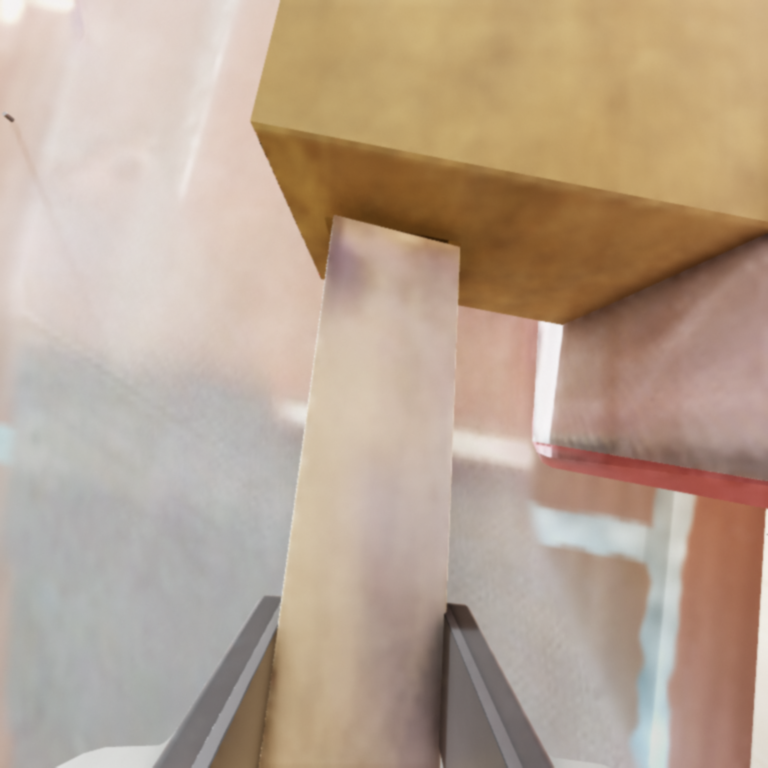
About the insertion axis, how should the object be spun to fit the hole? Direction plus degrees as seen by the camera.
CCW 10.4°
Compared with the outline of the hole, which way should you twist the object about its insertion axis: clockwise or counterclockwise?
Twist it counterclockwise.
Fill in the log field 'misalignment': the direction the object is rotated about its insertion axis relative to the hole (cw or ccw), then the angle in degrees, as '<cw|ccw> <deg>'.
cw 10.4
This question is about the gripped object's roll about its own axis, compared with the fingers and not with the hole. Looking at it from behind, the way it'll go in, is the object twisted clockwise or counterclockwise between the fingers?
clockwise
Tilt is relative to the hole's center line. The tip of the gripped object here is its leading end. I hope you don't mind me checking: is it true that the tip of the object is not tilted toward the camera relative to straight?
Yes
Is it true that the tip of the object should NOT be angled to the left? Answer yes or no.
yes
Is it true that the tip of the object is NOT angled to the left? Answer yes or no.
no
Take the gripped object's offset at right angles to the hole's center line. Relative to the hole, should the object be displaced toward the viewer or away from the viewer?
Away from the viewer
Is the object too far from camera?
No
